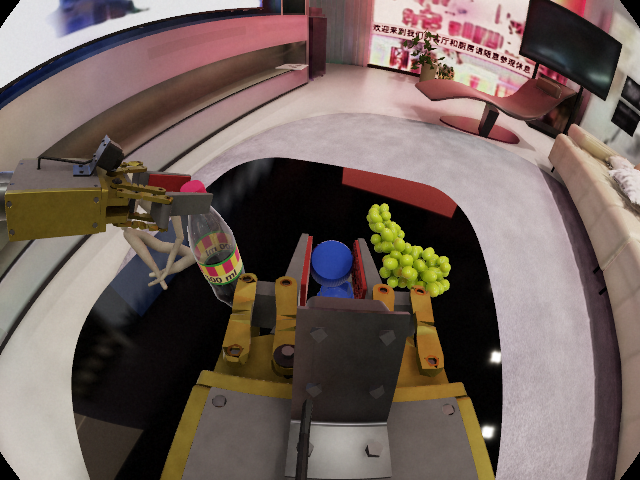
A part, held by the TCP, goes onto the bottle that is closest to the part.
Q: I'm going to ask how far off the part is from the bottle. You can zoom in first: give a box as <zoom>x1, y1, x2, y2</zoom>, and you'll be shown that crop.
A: <zoom>280, 220, 380, 320</zoom>
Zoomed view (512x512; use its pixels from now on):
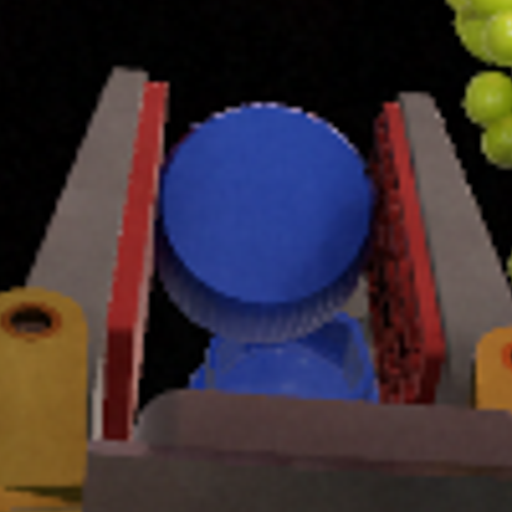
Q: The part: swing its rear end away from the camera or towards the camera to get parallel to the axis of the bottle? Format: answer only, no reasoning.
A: away
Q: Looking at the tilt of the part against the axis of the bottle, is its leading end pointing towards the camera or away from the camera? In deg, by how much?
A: away, 19°
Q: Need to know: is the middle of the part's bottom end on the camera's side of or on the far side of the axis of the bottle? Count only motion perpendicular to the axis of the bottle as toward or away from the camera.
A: far side
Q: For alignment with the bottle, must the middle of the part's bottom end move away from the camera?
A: no
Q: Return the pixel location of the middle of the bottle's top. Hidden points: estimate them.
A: [291, 361]
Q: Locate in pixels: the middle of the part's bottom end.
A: [259, 239]
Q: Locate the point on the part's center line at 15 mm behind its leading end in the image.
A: [266, 204]
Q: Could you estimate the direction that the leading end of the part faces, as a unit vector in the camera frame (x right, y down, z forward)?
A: [-0.02, 0.40, 0.92]
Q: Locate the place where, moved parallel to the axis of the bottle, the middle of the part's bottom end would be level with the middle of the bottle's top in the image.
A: [254, 309]
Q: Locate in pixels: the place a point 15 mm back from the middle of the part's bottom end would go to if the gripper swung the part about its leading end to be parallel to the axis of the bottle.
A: [265, 172]
